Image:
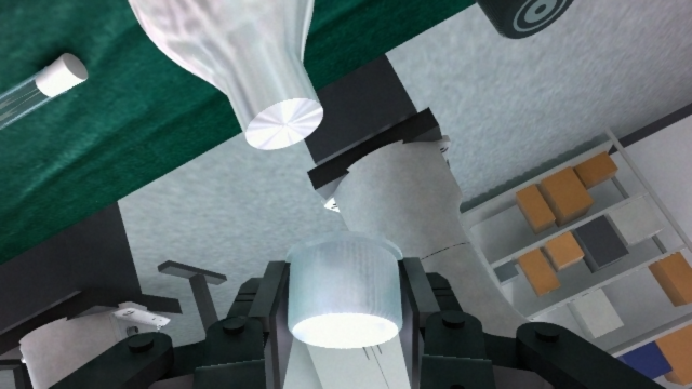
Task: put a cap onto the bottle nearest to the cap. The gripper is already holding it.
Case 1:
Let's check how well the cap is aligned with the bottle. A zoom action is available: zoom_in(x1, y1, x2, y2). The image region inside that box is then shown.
zoom_in(170, 69, 490, 389)
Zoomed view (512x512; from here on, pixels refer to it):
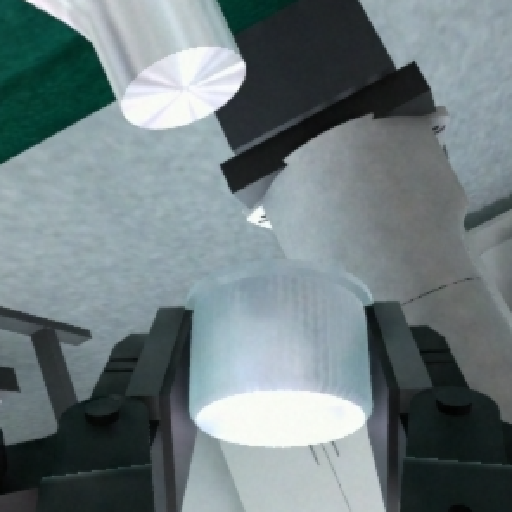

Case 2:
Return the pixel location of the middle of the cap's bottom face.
(279, 305)

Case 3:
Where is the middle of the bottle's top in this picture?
(185, 90)

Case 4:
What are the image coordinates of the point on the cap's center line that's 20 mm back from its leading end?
(280, 409)

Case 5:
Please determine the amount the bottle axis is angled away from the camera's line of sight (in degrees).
59°

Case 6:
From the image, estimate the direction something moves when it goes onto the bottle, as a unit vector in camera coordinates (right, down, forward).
[-0.39, -0.85, 0.36]

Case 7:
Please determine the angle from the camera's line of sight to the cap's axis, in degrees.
64°

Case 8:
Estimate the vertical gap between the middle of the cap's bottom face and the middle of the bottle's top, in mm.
45.7 mm

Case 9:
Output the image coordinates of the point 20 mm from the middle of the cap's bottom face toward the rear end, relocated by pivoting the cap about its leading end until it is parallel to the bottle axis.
(323, 405)

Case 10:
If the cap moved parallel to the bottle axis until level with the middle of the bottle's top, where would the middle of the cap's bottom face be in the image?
(193, 107)

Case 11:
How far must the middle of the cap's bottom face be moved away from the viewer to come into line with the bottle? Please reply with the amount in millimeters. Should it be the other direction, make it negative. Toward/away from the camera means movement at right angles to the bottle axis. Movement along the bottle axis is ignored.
-7.3

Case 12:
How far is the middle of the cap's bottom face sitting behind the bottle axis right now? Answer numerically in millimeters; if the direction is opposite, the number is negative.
7.3

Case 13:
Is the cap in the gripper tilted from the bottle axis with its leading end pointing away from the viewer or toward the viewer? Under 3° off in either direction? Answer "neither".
away

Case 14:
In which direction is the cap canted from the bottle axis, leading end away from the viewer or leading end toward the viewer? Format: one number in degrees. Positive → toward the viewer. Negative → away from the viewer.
-14
